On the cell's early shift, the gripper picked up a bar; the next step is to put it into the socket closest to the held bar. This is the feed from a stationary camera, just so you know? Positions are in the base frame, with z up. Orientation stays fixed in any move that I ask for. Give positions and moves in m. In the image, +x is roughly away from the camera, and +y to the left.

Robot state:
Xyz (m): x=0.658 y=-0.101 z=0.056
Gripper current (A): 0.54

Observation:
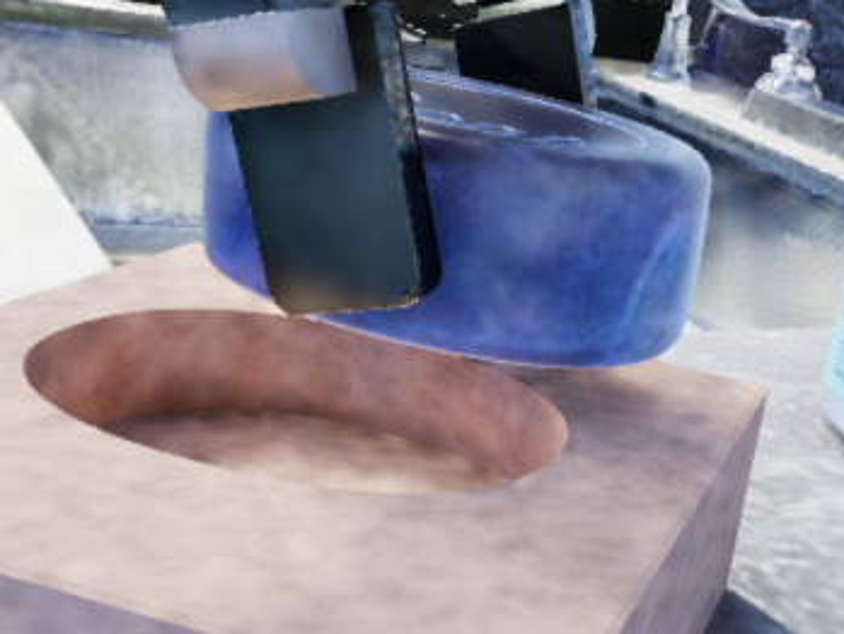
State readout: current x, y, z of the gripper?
x=0.658 y=-0.101 z=0.056

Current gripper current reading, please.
0.54 A
